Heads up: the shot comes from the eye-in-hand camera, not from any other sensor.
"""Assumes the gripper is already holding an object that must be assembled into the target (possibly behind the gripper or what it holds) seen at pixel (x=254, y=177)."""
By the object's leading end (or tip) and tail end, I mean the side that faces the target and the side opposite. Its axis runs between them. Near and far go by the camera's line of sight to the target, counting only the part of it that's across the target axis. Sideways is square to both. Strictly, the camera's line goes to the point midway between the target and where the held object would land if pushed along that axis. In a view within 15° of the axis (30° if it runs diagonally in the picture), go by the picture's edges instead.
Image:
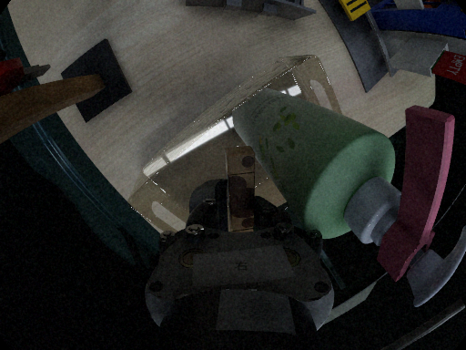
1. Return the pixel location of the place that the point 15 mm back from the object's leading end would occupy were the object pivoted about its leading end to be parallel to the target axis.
[243, 203]

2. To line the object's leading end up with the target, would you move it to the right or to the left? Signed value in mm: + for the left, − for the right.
-21.4

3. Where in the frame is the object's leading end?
[239, 193]

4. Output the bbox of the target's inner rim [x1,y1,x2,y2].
[126, 54, 353, 258]

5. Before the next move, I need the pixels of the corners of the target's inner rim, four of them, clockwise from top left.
[126, 203], [315, 54], [353, 155], [209, 258]

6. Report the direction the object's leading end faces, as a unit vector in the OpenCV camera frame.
[-0.15, -0.50, 0.86]

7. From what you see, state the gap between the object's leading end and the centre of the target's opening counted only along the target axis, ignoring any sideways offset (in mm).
29.7 mm

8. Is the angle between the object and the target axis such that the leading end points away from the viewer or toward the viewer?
away

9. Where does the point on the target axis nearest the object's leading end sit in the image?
[263, 192]

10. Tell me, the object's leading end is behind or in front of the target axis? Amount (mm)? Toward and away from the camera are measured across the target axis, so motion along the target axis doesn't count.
in front, 12.7 mm

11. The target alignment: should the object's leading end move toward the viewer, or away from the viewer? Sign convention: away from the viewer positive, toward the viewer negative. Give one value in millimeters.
12.7
